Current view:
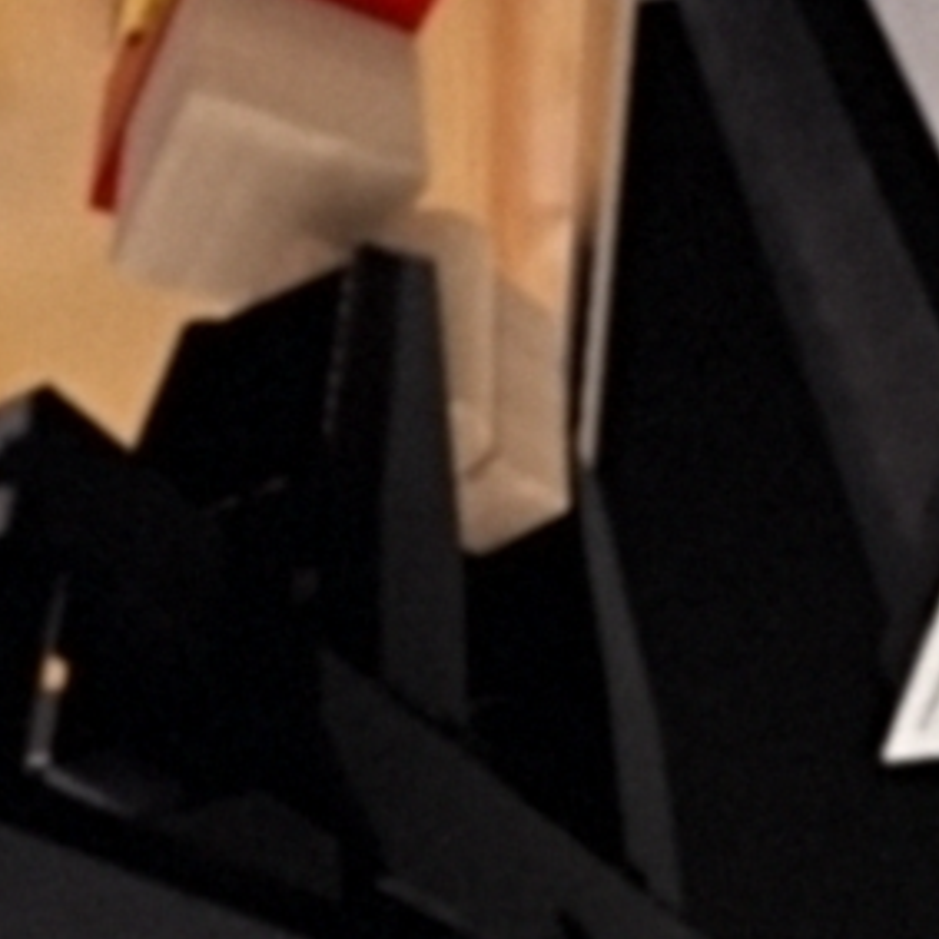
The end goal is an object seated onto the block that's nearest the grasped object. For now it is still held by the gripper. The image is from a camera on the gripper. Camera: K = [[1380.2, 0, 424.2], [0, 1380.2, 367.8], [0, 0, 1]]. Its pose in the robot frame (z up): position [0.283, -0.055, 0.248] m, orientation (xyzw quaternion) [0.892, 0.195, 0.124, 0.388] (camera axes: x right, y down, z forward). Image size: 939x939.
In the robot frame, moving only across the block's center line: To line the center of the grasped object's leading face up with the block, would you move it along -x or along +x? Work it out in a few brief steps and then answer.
Move right ≈ -15.4 mm, along [0.90, 0.43, 0.00]
Move to the far side ≈ -1.3 mm, along [0.43, -0.90, 0.00]
x: -15.4 × 0.9 + -1.3 × 0.43 = -14.4 mm
Answer: -x
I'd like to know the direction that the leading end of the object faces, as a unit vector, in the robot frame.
[0.08, 0.08, -0.99]
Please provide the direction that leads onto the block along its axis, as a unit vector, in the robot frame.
[0.00, 0.00, -1.00]
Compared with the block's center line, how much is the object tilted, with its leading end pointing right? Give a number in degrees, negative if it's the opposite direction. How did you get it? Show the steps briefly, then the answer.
Leading end at (407, 298)
10 mm back along its center line: (403, 368)
If it were straight, that would be at (413, 365)
The difference has a component of 9.9 px left
At about 9.38 px/mm, that's 9.9 / 9.38 = 1.1 mm
Its rear end leans asin(1.1 / 10) = 6° that way, so its leading end points right
Answer: +6
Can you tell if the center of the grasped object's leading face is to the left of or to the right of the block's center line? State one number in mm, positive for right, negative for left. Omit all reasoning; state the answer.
+15.4
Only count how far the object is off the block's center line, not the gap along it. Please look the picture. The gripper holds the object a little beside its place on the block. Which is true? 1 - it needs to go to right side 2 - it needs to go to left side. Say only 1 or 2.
2
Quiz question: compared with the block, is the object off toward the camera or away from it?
Away from it
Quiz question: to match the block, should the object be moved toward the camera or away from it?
Toward it
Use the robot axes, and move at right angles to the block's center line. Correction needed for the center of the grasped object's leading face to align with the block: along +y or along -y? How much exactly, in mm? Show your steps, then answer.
Move right ≈ -15.4 mm, along [0.90, 0.43, 0.00]
Move to the far side ≈ -1.3 mm, along [0.43, -0.90, 0.00]
y: -15.4 × 0.43 + -1.3 × -0.9 = -5.5 mm
Answer: -y, 5.5 mm
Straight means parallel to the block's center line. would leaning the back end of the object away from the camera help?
no
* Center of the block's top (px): (268, 231)
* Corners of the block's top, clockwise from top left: (188, 96), (437, 181), (334, 343), (106, 279)
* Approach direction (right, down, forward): [-0.07, -0.74, 0.67]
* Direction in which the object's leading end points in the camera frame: [0.04, -0.77, 0.64]
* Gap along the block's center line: 10.5 mm
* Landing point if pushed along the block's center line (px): (401, 235)
